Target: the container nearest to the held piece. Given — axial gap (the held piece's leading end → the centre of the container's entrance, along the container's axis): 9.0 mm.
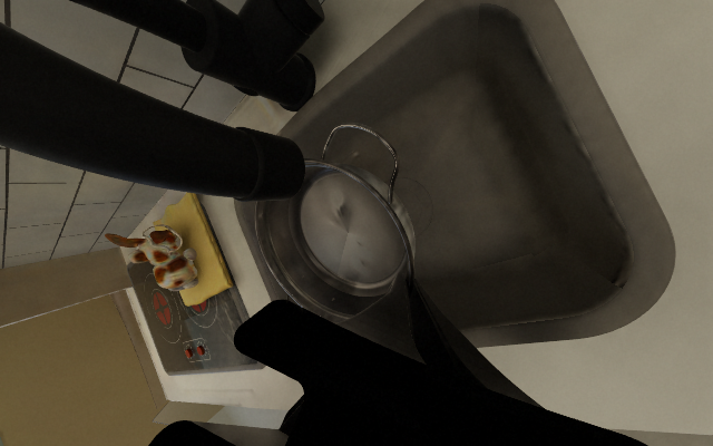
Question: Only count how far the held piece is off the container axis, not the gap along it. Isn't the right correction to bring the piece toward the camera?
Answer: Yes

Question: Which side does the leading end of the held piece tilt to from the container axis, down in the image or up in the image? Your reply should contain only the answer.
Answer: up

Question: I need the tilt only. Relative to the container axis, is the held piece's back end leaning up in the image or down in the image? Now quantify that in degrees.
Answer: down, 12°

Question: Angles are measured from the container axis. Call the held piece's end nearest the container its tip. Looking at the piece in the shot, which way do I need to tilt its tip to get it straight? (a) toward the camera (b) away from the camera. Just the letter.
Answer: b

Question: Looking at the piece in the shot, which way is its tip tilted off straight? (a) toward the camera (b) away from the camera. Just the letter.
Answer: a

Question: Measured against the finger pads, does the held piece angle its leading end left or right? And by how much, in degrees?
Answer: right, 11°
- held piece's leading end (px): (348, 232)
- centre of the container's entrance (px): (361, 223)
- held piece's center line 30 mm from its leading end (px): (320, 255)
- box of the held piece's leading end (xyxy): [298, 167, 412, 286]
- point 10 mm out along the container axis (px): (354, 225)
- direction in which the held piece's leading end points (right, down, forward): [0.46, -0.37, 0.80]
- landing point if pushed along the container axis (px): (355, 229)
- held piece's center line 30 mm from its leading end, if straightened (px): (319, 243)
